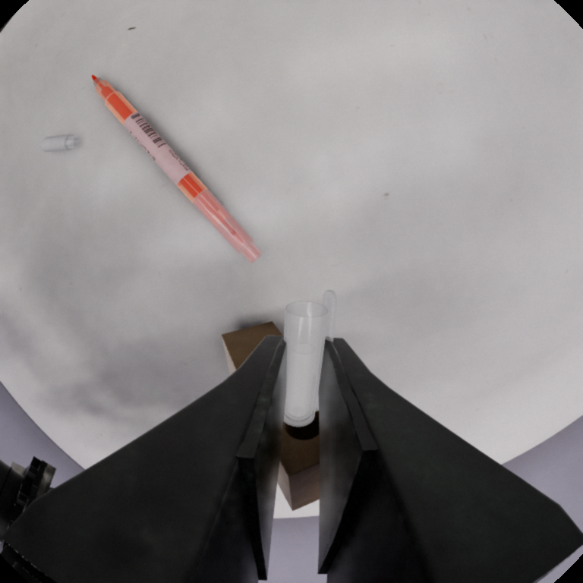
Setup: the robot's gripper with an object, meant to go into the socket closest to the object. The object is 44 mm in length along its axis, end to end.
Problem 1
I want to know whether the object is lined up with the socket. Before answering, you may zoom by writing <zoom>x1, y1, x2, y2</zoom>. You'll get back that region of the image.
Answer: <zoom>190, 260, 430, 500</zoom>
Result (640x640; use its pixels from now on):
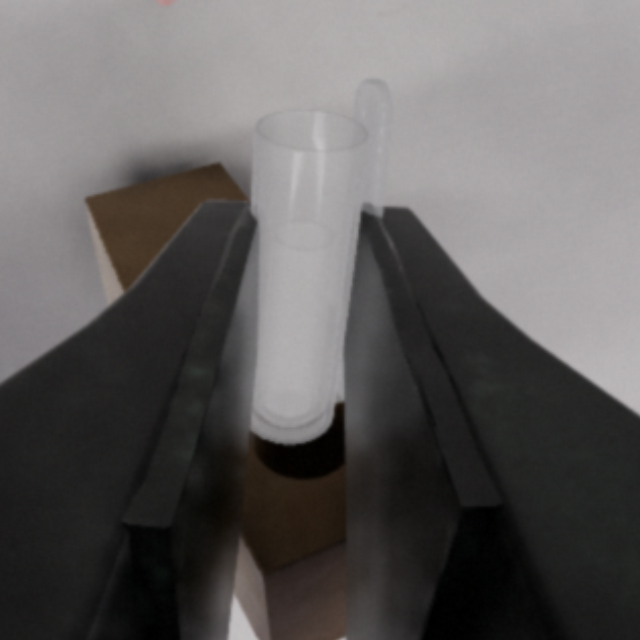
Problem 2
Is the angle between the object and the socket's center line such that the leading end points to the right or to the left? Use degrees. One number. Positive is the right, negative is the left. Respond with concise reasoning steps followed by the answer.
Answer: Leading end at (299, 409)
30 mm back along its center line: (319, 208)
If it were straight, that would be at (296, 230)
The difference has a component of 22.7 px to the right
At about 9.46 px/mm, that's 22.7 / 9.46 = 2.4 mm
Its tail end leans asin(2.4 / 30) = 5° that way, so its leading end points to the left
Final answer: -5
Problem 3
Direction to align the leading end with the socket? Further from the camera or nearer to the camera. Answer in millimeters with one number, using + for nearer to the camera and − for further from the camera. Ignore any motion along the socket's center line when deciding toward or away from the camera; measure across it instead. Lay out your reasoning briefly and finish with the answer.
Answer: Leading end at (299, 409), socket at (316, 430)
Gap along the axis ≈ 7.6 mm
Pushed straight in, it lands at (300, 442)
Its miss has a component of 11.5 px nearer to the camera
Scale that way ≈ 5.69 px/mm
Offset = 11.5 / 5.69 = 2.0 mm
Final answer: -2.0
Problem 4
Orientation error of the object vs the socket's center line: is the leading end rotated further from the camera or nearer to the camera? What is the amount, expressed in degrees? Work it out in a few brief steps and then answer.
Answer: If it were straight, the object would be seen about 38° from end-on
It's seen about 46° from end-on
Its tail end leans 46 - 38 = 8° further from the camera, so its leading end points nearer to the camera
Final answer: 8° nearer
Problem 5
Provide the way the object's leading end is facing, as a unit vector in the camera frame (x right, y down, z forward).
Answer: [-0.05, 0.95, 0.31]
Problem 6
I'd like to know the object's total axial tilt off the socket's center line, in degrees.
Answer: 10
